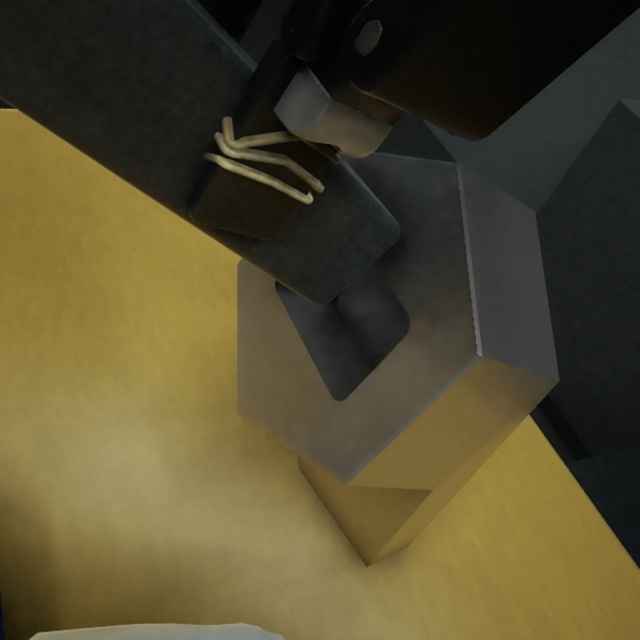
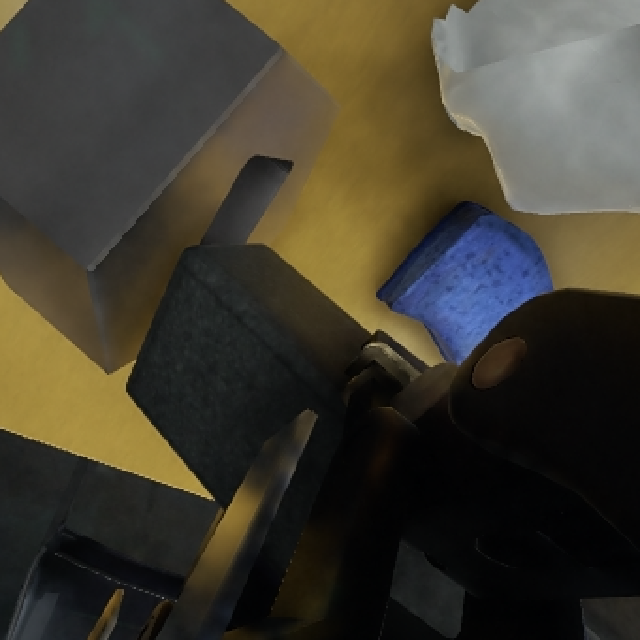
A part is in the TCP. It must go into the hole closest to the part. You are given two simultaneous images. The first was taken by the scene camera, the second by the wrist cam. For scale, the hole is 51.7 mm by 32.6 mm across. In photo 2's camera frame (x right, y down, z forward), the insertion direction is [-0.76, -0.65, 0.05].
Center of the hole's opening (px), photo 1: [335, 301]
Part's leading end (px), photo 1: [323, 219]
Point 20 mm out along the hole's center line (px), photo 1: [285, 285]
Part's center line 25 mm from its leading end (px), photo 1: [276, 178]
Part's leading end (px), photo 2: [190, 313]
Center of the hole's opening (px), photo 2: [227, 239]
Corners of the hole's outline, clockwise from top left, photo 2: [250, 151], [296, 162], [213, 292], [156, 319]
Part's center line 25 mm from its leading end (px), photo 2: [250, 374]
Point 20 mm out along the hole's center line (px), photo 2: [280, 283]
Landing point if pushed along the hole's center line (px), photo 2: [173, 298]
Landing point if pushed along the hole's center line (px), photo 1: [338, 226]

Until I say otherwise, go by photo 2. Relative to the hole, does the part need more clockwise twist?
Yes.

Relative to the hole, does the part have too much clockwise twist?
No.

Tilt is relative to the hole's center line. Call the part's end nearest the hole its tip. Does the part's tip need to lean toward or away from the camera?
It needs to lean toward the camera.

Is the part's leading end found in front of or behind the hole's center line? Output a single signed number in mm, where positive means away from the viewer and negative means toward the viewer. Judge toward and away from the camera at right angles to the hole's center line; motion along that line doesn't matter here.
-3.0
